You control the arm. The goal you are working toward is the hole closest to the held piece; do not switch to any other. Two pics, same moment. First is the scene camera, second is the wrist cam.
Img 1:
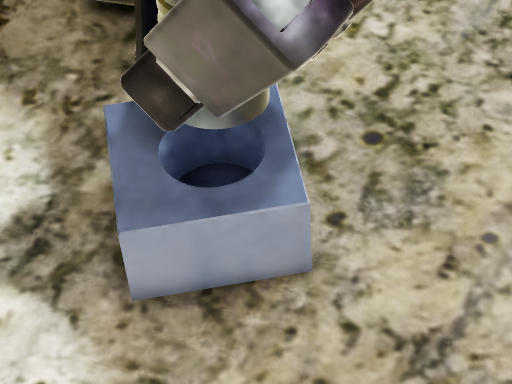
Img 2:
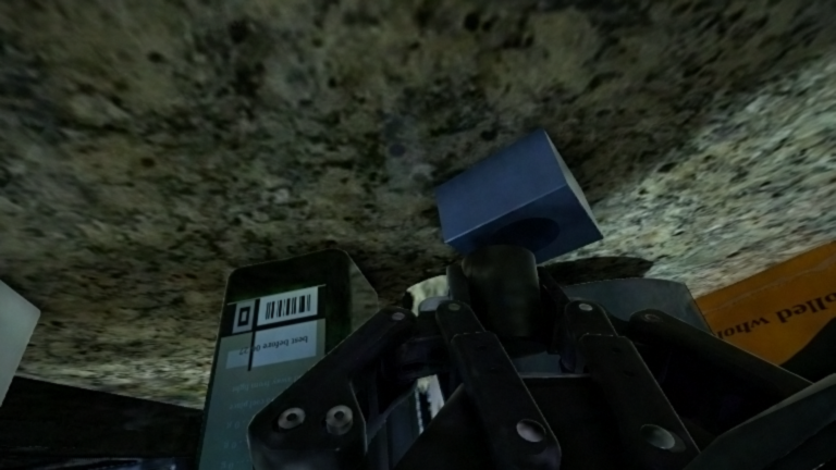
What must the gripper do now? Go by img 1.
Swing the held piece's tail end 3° left and 7° towards the camera, pivoting on its leading end. Move the held piece 3 mm left and 13 mm towards the camera. Then guide it straight in.
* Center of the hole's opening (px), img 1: [212, 148]
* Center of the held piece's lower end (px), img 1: [217, 97]
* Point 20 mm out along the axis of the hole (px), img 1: [206, 97]
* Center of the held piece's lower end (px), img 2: [497, 262]
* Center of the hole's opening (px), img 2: [523, 238]
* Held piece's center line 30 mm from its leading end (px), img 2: [505, 331]
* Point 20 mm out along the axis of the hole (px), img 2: [536, 280]
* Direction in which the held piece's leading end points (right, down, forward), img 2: [0.02, -0.86, 0.52]
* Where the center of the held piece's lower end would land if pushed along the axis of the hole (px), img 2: [493, 246]
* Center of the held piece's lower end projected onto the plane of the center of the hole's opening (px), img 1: [219, 116]
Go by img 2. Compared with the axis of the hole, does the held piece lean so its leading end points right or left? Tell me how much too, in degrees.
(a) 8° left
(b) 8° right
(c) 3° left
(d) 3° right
b
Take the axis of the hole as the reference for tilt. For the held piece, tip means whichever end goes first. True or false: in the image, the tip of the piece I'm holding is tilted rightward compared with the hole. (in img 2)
True
